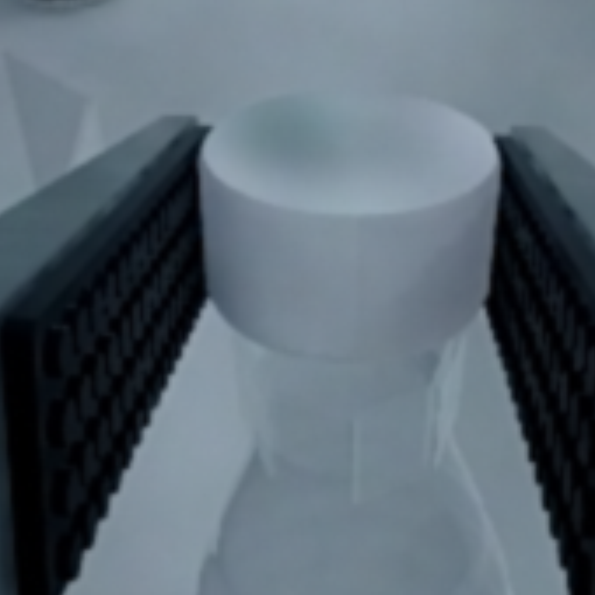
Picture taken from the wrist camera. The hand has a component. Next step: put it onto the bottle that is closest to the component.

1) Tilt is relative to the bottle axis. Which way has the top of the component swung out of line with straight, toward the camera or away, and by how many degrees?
Away from the camera, 11°
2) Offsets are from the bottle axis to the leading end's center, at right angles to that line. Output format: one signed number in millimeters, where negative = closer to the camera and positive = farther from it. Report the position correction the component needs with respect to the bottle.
-3.0
